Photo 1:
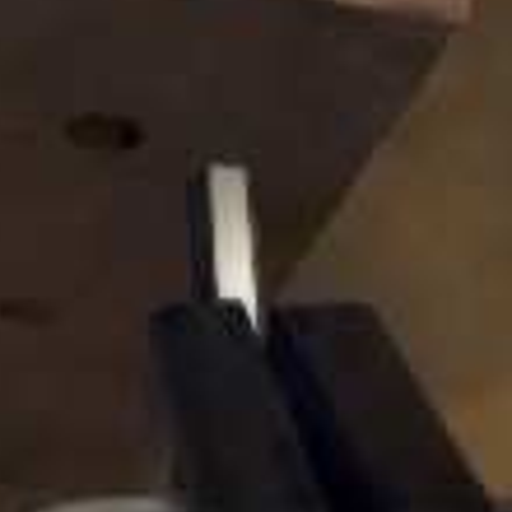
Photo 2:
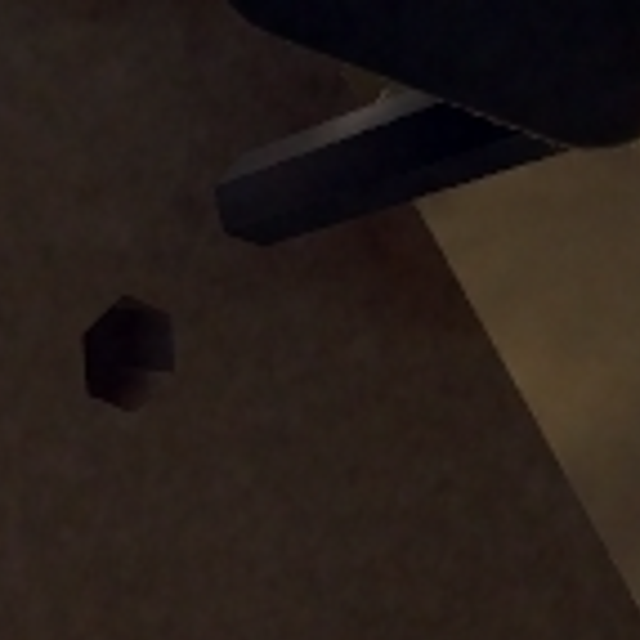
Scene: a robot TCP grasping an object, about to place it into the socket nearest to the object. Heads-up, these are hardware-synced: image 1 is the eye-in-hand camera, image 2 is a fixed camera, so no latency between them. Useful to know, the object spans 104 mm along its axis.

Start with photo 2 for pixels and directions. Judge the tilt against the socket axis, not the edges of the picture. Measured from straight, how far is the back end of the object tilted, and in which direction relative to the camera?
6°, toward the camera
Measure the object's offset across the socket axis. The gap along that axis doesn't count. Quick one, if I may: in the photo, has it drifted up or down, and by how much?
Up, 9.4 mm
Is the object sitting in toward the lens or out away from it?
out
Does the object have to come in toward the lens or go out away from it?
in
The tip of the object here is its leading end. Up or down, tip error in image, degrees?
Down 13°
